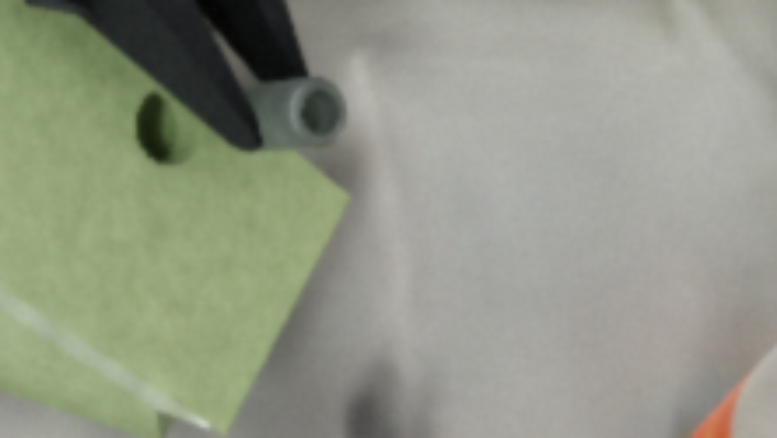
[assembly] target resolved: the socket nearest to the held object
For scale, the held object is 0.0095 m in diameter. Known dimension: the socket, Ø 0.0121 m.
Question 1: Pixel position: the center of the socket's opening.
[170, 126]
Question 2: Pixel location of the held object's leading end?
[257, 117]
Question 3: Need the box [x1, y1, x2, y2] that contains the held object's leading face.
[229, 83, 285, 151]
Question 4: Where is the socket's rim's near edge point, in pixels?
[135, 129]
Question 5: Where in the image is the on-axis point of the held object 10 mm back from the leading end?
[299, 114]
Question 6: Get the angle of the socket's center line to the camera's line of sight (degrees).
28.9°
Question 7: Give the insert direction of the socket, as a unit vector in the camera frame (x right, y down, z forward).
[-0.46, 0.00, 0.89]
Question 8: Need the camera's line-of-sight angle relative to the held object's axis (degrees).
33.9°
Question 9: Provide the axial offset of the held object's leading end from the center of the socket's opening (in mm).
18.7 mm
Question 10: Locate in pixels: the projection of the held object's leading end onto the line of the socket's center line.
[235, 120]
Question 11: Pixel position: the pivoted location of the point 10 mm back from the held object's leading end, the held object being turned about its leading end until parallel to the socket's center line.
[298, 114]
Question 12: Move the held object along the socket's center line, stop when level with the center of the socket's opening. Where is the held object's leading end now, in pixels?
[191, 124]
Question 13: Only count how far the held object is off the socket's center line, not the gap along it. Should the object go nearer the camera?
Yes
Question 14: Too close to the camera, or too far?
Too far.
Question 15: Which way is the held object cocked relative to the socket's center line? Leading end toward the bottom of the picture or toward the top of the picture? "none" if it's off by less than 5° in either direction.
none
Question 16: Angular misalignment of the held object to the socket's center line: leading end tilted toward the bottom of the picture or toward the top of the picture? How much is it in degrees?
up, 0.6°
